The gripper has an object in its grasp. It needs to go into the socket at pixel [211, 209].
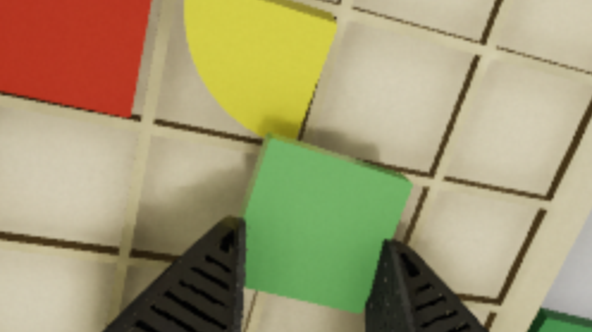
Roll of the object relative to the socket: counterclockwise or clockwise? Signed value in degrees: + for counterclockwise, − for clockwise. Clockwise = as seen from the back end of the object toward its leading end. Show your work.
Across its leading end, its midline runs from (289, 287) to (339, 153)
Matched to the socket, that would run from (296, 288) to (331, 151)
So it's rolled about 6° clockwise
Answer: -6
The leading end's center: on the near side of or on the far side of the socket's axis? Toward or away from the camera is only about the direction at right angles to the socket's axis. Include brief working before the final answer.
Leading end at (313, 222), socket at (211, 209)
Gap along the axis ≈ 20.3 mm
Pushed straight in, it lands at (298, 172)
Its miss has a component of 23.1 px to the near side
Scale that way ≈ 4.35 px/mm
Offset = 23.1 / 4.35 = 5.3 mm
Answer: Near side
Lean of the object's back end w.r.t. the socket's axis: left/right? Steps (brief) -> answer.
Leading end at (313, 222)
10 mm back along its center line: (325, 243)
If it were straight, that would be at (322, 252)
The difference has a component of 3.5 px right
At about 6.01 px/mm, that's 3.5 / 6.01 = 0.6 mm
Its back end leans asin(0.6 / 10) = 3° that way, so its leading end points left
Answer: Right
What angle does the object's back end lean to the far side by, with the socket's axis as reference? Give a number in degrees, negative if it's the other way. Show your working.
Leading end at (313, 222)
10 mm back along its center line: (325, 243)
If it were straight, that would be at (322, 252)
The difference has a component of 8.3 px to the near side
At about 5.03 px/mm, that's 8.3 / 5.03 = 1.7 mm
Its back end leans asin(1.7 / 10) = 10° that way, so its leading end points to the far side
Answer: -10
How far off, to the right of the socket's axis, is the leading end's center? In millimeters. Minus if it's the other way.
18.6
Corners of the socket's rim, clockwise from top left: (150, 133), (296, 161), (263, 275), (128, 257)
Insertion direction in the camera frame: [-0.22, -0.50, 0.84]
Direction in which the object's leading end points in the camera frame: [-0.26, -0.34, 0.90]
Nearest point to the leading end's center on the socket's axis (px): (214, 265)
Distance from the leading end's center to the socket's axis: 19.3 mm
